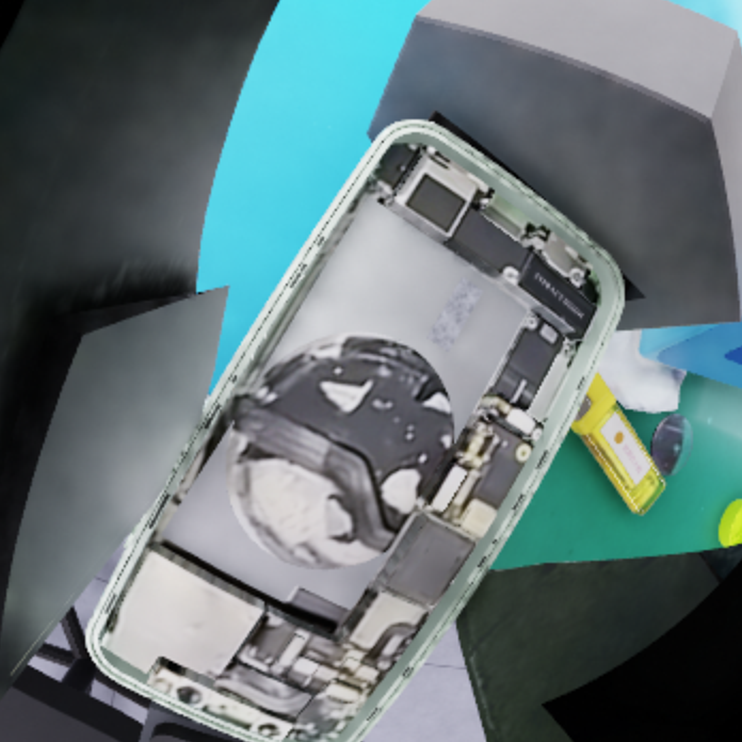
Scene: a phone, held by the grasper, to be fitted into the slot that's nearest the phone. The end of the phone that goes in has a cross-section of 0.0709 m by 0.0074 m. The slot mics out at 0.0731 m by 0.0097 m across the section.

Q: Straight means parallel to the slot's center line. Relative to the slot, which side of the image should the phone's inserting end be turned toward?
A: Right
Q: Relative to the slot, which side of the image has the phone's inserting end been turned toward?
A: Left
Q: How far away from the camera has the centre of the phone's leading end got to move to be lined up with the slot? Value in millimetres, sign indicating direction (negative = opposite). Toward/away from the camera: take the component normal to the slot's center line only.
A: 8.0
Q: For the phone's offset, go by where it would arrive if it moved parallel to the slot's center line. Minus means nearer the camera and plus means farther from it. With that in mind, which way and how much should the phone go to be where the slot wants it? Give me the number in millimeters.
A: +8.0 mm
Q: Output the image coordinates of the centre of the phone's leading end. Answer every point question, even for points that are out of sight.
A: (526, 194)
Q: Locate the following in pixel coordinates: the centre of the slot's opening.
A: (542, 210)
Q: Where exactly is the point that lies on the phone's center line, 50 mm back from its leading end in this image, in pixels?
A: (424, 378)
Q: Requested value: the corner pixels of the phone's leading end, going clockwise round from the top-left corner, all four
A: (428, 115), (622, 263), (604, 268), (419, 129)
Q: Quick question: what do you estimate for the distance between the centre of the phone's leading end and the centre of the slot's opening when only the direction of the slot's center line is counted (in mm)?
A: 3.9 mm
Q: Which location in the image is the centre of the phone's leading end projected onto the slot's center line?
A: (535, 220)
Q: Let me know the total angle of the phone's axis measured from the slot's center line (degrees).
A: 4°
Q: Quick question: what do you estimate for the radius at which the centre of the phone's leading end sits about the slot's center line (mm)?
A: 9.6 mm
